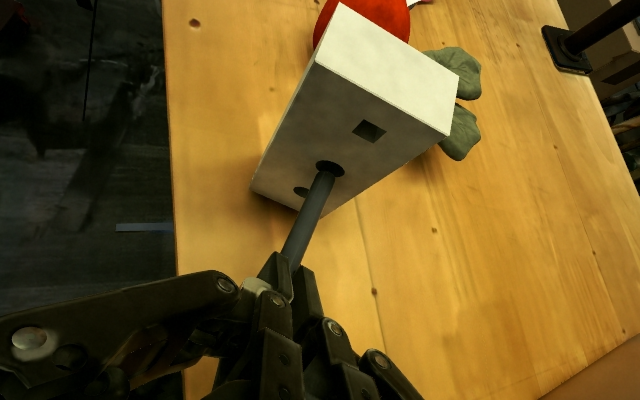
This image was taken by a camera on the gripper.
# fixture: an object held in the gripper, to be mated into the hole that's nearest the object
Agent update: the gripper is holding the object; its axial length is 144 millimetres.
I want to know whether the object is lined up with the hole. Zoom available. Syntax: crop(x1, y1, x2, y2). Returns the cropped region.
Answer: crop(290, 130, 400, 240)
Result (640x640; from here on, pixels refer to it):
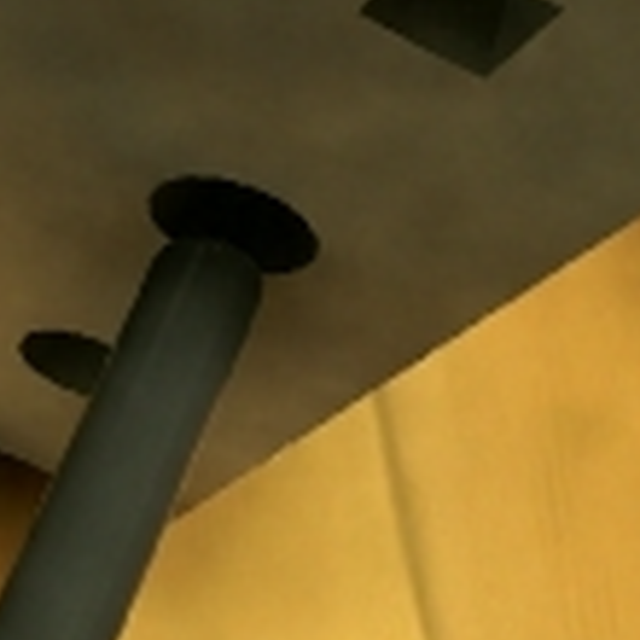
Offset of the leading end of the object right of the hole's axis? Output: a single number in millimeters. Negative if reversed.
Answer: 0
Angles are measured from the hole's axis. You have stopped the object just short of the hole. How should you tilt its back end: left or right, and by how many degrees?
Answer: Right, 4°
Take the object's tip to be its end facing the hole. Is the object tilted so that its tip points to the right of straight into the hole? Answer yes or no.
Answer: yes
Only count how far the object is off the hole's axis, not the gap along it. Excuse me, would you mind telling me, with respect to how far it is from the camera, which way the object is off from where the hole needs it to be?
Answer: Too far from the camera
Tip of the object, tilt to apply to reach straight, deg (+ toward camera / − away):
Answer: 6°
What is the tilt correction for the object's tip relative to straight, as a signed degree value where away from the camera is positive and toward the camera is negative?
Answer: -6°
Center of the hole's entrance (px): [232, 227]
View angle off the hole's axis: 61°
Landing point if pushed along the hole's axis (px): [223, 241]
